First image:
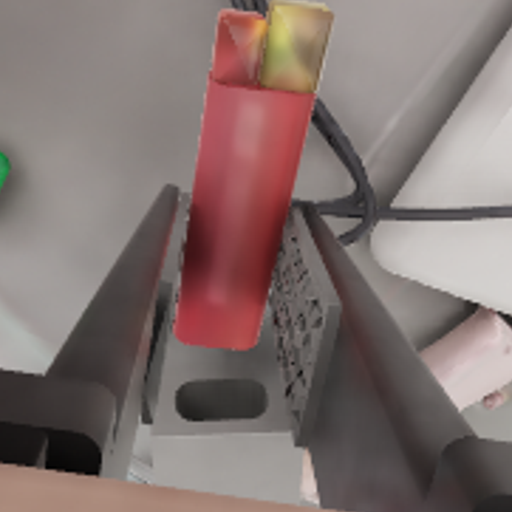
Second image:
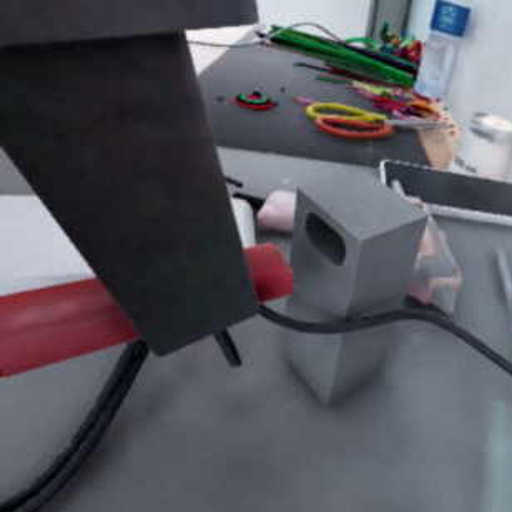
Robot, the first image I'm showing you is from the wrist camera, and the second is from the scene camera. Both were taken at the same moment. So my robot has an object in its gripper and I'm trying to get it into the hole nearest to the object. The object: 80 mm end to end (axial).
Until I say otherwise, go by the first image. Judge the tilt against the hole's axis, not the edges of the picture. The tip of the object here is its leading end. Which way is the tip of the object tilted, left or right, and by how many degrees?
Left, 9 degrees

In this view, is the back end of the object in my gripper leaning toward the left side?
No

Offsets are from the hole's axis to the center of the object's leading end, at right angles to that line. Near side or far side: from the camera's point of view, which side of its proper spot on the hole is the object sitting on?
Far side

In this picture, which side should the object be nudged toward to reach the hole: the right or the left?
It should be nudged toward the right.
